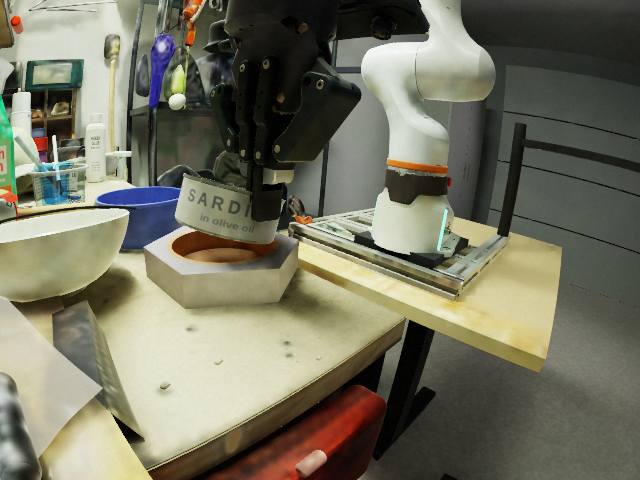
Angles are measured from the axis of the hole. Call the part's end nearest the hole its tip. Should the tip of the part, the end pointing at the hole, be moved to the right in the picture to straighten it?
Yes

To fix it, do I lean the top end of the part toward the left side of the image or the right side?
Left side

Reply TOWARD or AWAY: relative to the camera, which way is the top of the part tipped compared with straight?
AWAY
